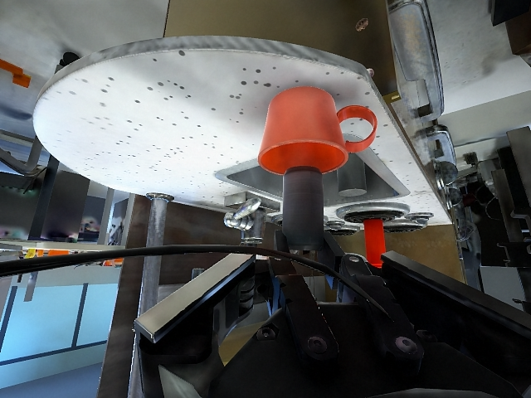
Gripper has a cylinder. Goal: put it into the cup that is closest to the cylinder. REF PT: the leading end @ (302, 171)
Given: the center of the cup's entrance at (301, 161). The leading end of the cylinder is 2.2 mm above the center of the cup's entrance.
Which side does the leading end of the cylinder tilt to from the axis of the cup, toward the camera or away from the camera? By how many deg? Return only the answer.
toward, 2.9°

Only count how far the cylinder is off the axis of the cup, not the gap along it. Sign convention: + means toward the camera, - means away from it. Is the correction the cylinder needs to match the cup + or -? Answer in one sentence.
The correction is +.

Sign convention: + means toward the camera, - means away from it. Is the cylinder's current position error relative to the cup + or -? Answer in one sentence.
The error is -.
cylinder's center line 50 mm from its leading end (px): (302, 243)
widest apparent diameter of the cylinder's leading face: 36 px
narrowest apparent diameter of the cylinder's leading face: 11 px
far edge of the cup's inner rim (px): (302, 176)
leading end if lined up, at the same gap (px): (301, 165)
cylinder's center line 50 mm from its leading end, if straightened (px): (303, 243)
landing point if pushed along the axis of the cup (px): (302, 168)
